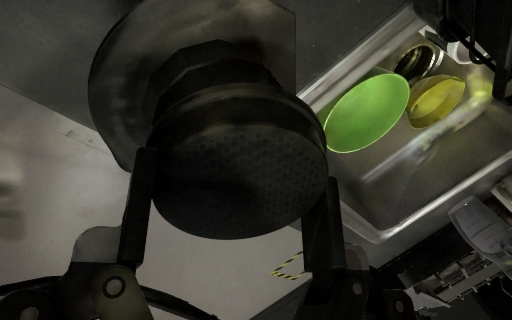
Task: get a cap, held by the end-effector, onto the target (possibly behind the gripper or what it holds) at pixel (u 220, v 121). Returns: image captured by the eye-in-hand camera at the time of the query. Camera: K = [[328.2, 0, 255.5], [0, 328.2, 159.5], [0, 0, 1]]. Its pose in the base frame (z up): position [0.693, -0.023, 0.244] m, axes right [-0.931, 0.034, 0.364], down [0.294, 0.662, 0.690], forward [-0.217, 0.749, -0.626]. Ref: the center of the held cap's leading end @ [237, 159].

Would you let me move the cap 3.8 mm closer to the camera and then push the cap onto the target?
No. Swing the cap's rear end 11 degrees right and 6 degrees farther from the camera, pivoting on its leading end. Then make that move, and slide it straight on.
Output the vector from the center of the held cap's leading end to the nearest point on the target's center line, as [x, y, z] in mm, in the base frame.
[0.4, -3.8, 0.0]
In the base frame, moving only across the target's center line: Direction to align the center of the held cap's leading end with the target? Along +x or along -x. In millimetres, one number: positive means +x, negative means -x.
+0.4
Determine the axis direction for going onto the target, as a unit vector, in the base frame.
[0.00, 0.00, -1.00]
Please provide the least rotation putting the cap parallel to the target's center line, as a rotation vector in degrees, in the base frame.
[-3, -12, 0]
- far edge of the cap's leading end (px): [259, 208]
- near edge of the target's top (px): [193, 64]
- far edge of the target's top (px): [239, 162]
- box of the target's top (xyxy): [147, 57, 283, 170]
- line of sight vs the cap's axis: 45 degrees
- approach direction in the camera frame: [-0.36, -0.69, 0.63]
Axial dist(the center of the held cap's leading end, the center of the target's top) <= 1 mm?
no
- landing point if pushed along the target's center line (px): [222, 127]
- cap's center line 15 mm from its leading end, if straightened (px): [249, 186]
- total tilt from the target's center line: 13 degrees
